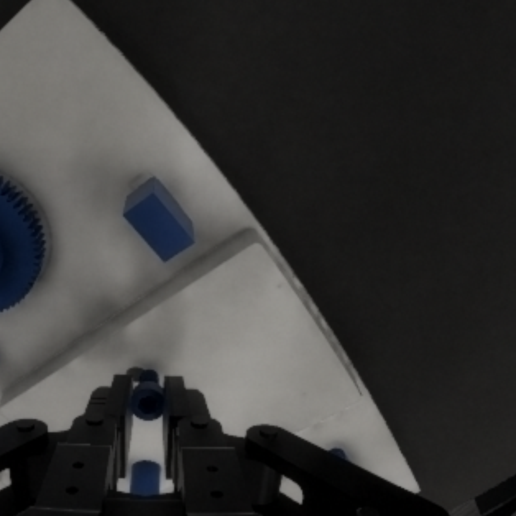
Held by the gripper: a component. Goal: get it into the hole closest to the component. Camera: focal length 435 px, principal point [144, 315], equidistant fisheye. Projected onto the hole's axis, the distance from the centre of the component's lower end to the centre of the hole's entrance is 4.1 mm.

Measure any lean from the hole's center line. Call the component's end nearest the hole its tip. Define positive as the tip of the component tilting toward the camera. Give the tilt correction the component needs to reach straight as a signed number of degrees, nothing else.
24
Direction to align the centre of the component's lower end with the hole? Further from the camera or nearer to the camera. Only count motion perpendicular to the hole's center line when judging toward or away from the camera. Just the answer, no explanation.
further
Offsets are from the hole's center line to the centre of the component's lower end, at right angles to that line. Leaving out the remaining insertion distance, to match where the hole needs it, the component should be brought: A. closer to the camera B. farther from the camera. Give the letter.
B
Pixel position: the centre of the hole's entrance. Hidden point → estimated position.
[136, 375]
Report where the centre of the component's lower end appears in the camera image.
[149, 378]
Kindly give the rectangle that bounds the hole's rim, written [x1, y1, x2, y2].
[125, 367, 146, 382]
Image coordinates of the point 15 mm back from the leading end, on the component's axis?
[148, 391]
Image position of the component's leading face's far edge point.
[148, 387]
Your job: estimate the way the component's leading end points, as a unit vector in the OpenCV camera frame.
[0.03, -0.21, 0.98]
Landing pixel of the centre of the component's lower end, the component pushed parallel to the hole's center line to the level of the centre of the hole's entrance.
[149, 371]
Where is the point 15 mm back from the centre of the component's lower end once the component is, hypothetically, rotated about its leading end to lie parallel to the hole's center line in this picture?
[147, 404]
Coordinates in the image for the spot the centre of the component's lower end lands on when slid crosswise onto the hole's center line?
[135, 381]
